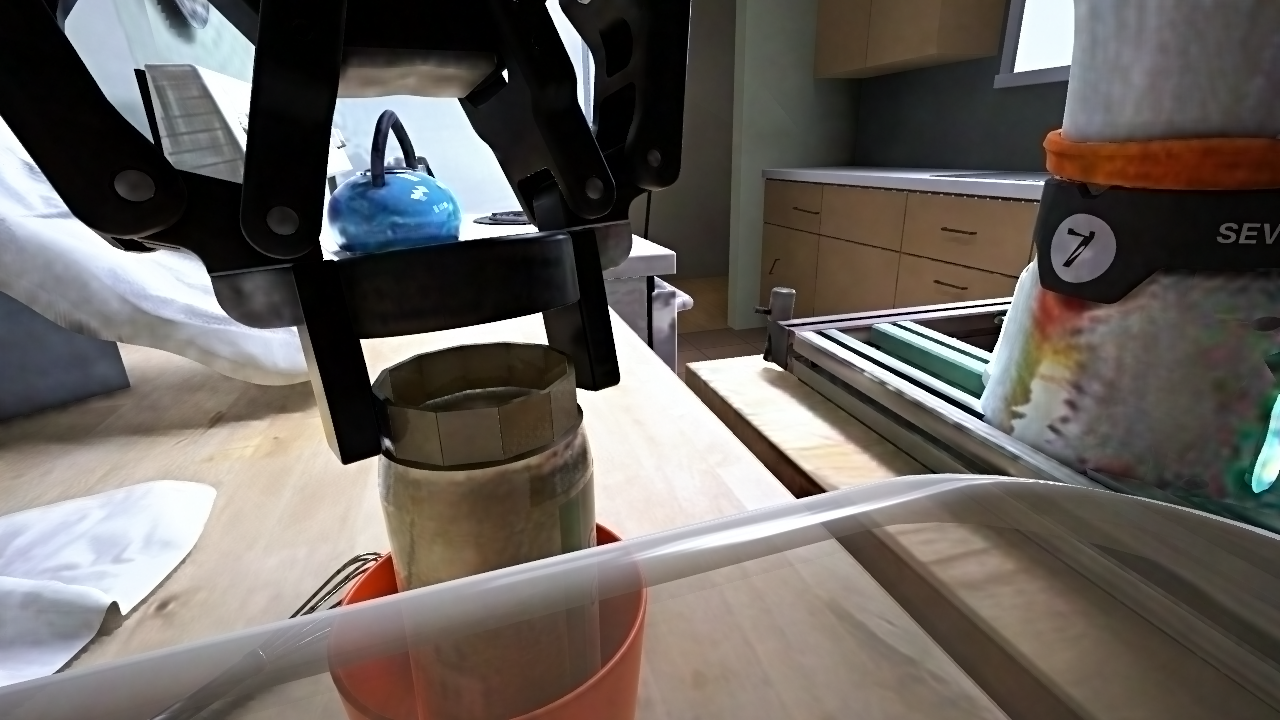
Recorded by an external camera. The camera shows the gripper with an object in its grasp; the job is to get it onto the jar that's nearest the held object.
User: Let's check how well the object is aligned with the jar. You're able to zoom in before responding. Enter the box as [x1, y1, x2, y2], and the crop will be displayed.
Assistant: [300, 160, 670, 530]
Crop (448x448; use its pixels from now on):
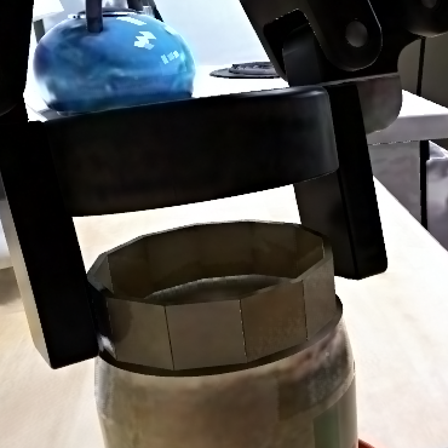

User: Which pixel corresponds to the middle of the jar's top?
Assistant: [214, 255]

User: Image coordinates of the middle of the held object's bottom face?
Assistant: [203, 191]

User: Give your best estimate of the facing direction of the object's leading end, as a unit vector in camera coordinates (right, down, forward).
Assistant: [0.13, 0.97, 0.22]

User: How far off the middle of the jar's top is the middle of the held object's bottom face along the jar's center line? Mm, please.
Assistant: 11.4 mm

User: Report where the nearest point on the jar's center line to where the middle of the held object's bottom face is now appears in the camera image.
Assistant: [207, 194]

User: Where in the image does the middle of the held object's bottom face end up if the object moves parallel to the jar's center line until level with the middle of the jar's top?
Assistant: [210, 251]

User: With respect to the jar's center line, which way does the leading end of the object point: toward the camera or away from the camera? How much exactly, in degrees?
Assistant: toward, 8 deg

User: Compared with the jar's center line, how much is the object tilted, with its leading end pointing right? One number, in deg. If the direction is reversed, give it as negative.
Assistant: +4

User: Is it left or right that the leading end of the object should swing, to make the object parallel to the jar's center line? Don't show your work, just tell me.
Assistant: left
